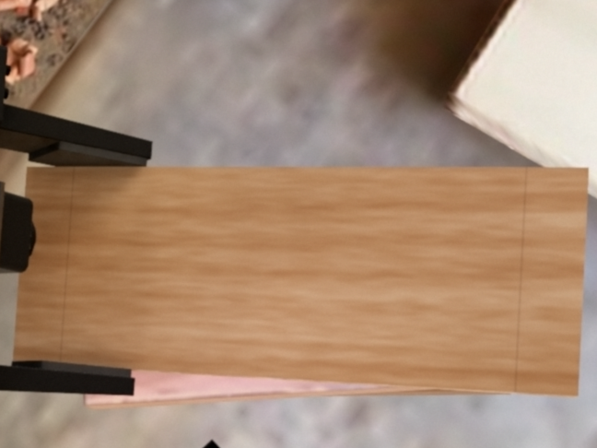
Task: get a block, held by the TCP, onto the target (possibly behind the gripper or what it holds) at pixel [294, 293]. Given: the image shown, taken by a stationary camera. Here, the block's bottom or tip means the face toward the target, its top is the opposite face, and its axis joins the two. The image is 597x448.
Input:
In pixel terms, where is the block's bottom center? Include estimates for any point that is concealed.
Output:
(291, 279)

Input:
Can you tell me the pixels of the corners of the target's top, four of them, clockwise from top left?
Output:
(74, 212), (513, 175), (533, 380), (82, 407)

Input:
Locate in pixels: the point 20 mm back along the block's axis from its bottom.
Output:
(280, 272)

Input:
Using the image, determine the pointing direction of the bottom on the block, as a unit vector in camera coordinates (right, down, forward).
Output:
[0.32, 0.07, 0.94]

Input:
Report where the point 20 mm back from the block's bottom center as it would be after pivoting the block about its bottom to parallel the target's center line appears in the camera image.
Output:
(290, 269)

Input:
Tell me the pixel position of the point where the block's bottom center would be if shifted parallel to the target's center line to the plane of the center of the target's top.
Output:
(292, 291)

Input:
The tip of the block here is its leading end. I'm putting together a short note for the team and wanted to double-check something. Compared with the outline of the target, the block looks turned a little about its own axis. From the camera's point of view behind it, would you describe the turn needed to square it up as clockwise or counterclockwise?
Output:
Counterclockwise

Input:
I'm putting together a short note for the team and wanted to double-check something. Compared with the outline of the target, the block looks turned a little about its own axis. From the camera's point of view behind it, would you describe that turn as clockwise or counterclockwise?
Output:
Clockwise

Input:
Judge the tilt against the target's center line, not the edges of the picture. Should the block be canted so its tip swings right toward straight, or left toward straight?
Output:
Left

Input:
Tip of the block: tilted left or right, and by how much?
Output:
Right by 10°

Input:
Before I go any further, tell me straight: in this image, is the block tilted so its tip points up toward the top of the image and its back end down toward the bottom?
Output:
Yes

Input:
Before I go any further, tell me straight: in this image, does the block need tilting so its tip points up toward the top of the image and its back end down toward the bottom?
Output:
No
